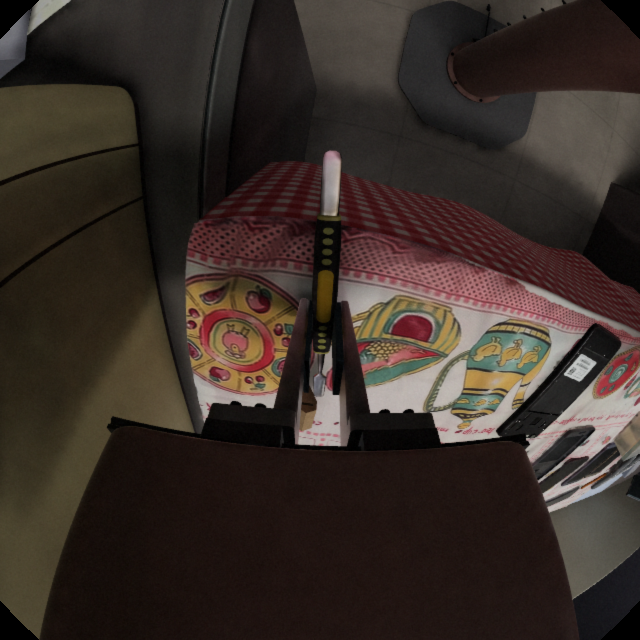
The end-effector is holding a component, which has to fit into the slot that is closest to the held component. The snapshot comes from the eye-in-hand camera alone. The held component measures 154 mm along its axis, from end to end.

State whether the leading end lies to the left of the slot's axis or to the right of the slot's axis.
Right
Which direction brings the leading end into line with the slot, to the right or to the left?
Left
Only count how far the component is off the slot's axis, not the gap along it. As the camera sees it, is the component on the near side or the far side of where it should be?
the far side
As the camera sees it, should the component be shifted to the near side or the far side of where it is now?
the near side
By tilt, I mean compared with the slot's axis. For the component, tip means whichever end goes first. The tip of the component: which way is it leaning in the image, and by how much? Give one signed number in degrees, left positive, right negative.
-7°
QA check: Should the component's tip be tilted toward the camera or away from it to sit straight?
The tip should be tilted 6° toward the camera.
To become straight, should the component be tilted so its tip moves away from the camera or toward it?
It should be tilted so its tip moves toward the camera.
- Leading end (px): [318, 396]
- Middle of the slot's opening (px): [307, 404]
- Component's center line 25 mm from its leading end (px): [320, 374]
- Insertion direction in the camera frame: [-0.18, 0.80, 0.57]
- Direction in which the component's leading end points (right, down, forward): [-0.04, 0.76, 0.64]
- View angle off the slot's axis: 38 deg
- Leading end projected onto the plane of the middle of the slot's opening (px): [318, 397]
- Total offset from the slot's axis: 10.5 mm
